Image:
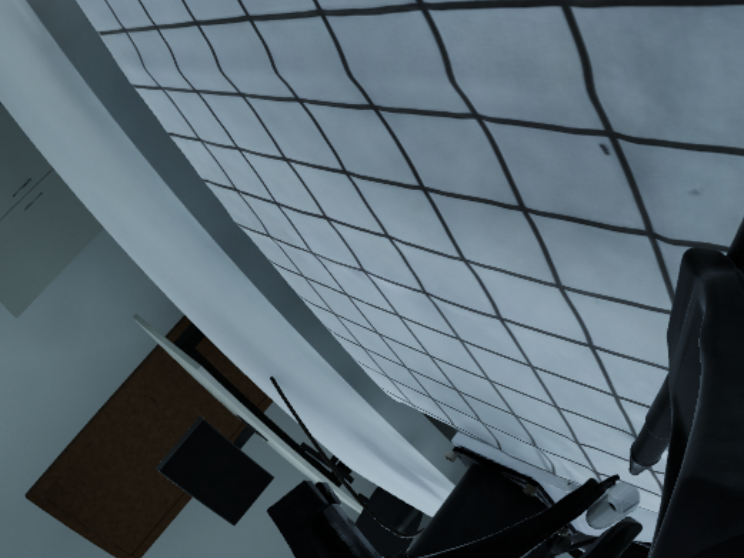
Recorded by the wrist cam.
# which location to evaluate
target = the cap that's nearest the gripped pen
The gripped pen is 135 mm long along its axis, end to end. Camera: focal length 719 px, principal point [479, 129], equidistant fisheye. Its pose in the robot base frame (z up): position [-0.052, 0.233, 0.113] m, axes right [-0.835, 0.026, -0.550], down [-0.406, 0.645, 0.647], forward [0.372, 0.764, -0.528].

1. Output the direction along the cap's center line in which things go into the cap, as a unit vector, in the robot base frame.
[0.05, 1.00, -0.01]
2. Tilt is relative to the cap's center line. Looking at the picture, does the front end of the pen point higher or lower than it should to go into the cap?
lower
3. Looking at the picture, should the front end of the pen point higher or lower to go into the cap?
higher
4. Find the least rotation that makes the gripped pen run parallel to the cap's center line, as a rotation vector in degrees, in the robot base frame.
[-6, 0, -4]
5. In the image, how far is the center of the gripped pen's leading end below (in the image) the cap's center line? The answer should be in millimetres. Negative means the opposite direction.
-7
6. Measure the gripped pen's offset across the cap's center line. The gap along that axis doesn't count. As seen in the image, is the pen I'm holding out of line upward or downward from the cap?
upward
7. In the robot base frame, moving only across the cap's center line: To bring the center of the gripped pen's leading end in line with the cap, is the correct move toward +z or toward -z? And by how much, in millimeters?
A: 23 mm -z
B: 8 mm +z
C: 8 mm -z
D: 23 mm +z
B
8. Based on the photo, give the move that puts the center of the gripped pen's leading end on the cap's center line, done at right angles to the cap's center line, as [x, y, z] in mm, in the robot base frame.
[-1.7, 0.1, 7.6]
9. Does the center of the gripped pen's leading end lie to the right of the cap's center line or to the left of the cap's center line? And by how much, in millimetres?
3 mm right
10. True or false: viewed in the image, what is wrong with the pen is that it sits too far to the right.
True
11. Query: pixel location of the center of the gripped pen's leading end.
[634, 470]
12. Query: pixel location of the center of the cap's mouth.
[623, 497]
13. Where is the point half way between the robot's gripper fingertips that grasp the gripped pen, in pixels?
[734, 289]
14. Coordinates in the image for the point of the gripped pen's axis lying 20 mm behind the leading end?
[649, 446]
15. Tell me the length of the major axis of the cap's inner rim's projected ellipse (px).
31
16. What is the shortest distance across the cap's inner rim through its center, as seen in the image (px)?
30
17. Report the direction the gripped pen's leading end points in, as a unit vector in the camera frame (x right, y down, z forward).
[-0.01, 0.71, 0.70]
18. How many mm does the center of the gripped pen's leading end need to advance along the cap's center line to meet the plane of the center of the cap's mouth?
Can't tell exactly when looking along the axis: roughly 0 to 16 mm. A look from the side would settle it.
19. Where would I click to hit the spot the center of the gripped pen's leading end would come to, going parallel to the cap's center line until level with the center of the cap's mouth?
[631, 473]
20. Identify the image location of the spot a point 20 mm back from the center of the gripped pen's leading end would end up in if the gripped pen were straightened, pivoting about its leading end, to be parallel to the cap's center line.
[651, 455]
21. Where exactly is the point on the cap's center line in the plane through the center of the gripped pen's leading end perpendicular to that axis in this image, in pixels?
[626, 495]
